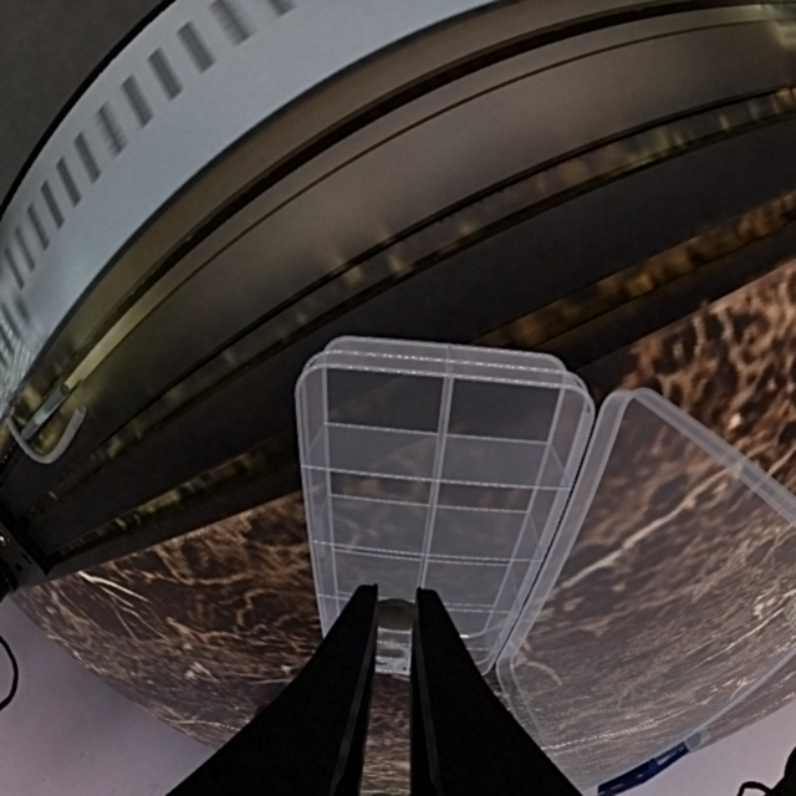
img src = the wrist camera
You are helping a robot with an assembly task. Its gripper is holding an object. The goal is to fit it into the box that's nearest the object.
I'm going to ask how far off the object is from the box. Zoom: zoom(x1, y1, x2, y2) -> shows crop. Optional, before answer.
zoom(230, 400, 580, 750)
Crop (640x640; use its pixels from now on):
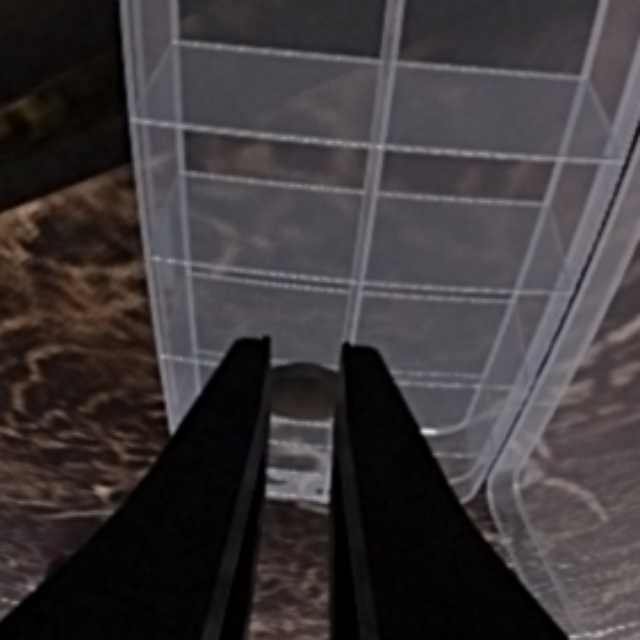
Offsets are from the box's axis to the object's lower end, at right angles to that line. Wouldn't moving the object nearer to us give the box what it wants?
No
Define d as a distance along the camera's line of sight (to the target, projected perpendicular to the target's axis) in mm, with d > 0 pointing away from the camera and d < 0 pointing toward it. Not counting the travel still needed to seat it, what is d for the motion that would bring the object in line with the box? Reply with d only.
3.0
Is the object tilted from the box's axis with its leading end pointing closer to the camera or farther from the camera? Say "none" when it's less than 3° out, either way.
none
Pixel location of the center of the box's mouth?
[252, 324]
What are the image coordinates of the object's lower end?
[304, 379]
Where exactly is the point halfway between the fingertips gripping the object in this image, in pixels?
[304, 370]
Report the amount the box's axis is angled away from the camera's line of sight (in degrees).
52
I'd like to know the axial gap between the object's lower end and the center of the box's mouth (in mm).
10.9
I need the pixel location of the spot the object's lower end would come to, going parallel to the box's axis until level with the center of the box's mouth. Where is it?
[311, 321]
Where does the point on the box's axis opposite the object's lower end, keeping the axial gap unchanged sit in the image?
[241, 381]
